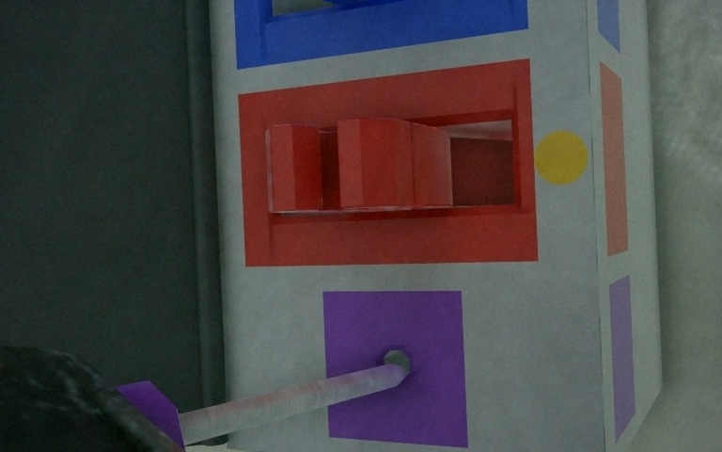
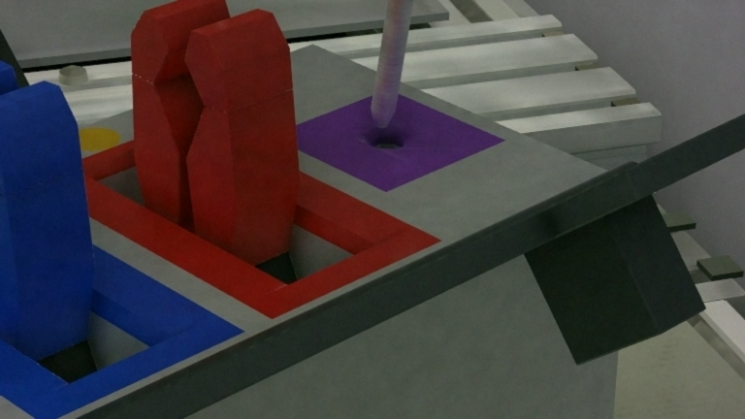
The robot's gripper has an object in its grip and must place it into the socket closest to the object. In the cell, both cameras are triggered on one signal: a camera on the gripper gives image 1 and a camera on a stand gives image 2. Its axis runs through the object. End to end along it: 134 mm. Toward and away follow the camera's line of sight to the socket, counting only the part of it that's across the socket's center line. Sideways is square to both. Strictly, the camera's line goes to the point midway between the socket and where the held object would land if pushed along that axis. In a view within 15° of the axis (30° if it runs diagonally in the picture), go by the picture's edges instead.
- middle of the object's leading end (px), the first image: (402, 372)
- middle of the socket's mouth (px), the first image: (392, 367)
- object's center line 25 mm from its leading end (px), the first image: (331, 390)
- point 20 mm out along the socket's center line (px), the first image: (353, 383)
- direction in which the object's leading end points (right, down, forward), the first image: [0.60, -0.01, 0.80]
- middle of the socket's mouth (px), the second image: (387, 138)
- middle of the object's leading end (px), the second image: (380, 125)
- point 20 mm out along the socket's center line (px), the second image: (389, 46)
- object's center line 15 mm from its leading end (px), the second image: (390, 63)
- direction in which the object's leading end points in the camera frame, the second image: [-0.13, 0.80, 0.59]
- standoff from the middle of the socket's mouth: 1.5 mm
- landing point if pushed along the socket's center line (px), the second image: (380, 132)
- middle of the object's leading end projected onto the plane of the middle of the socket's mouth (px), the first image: (404, 371)
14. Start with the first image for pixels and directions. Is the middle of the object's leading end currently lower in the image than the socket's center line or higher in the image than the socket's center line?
lower
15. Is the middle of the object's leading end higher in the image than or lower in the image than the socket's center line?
lower
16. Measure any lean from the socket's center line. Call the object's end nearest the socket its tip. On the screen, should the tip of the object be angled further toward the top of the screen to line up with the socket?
Yes
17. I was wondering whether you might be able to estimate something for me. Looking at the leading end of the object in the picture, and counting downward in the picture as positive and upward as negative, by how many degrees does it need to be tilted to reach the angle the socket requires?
-6°
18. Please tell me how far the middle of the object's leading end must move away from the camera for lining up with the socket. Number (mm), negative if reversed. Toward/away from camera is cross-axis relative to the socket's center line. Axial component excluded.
2.3
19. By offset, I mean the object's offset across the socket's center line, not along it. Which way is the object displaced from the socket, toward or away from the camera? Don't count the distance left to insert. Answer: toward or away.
toward
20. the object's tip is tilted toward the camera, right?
yes
